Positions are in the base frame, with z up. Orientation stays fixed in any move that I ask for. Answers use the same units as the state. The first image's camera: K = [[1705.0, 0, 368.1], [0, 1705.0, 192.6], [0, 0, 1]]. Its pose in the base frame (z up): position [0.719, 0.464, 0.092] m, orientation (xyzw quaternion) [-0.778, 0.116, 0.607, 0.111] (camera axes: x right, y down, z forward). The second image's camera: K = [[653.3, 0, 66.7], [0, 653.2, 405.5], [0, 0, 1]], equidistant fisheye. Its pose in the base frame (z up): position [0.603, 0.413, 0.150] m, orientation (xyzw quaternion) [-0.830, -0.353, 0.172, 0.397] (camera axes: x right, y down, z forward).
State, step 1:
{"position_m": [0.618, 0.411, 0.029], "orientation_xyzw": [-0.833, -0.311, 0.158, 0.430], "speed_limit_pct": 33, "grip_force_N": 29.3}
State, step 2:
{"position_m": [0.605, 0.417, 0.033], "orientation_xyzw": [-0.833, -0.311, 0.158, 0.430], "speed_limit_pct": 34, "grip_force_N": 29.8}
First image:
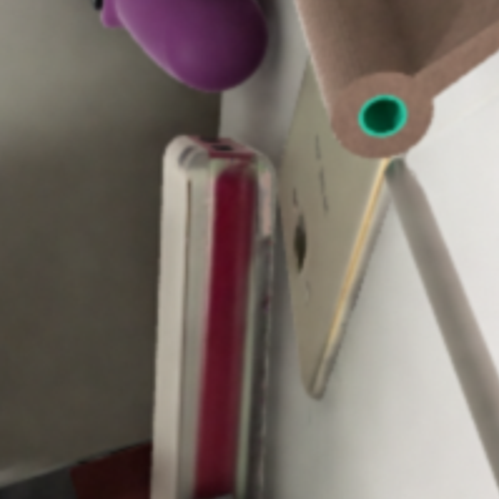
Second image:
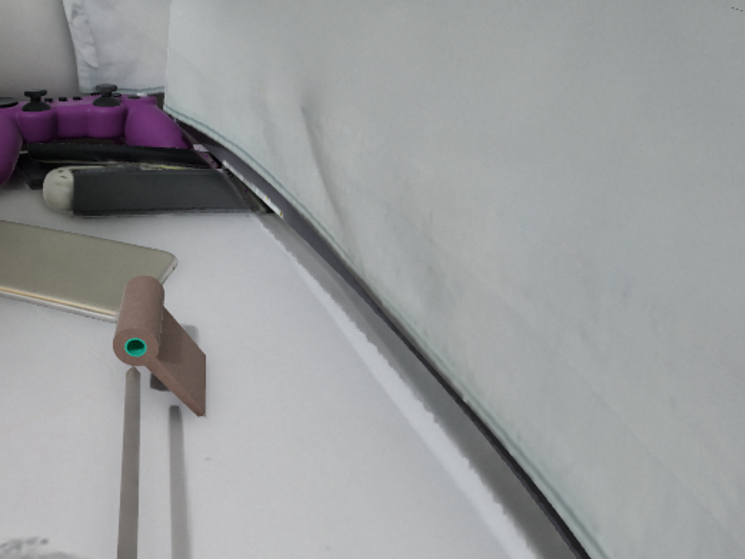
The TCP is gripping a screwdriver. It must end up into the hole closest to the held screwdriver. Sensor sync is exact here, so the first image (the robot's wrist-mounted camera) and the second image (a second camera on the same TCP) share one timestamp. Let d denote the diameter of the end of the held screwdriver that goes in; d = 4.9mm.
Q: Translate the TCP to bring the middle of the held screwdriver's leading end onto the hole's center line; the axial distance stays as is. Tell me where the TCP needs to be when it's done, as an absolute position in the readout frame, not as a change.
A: [0.605, 0.417, 0.032]

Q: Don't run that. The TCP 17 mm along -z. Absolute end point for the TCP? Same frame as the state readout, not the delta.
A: [0.605, 0.417, 0.016]

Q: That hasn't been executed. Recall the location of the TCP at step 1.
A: [0.618, 0.411, 0.029]
